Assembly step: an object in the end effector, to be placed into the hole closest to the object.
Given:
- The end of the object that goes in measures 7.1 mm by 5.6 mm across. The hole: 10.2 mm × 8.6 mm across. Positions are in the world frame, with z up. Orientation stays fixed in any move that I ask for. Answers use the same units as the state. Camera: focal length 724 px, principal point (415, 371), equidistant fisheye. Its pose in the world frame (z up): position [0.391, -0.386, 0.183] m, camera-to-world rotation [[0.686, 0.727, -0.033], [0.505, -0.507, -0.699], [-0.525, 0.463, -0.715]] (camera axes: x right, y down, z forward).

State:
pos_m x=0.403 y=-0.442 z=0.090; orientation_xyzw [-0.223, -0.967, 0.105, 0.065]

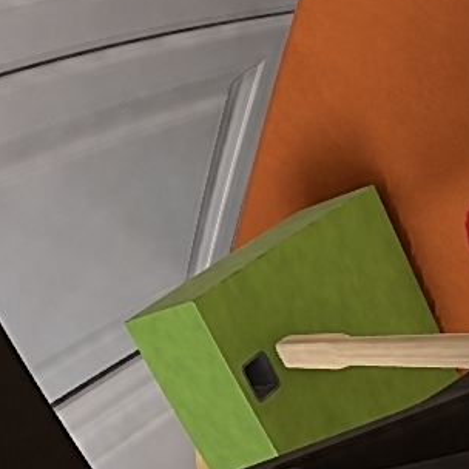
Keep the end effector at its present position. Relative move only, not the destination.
x=0.000 y=0.000 z=0.000
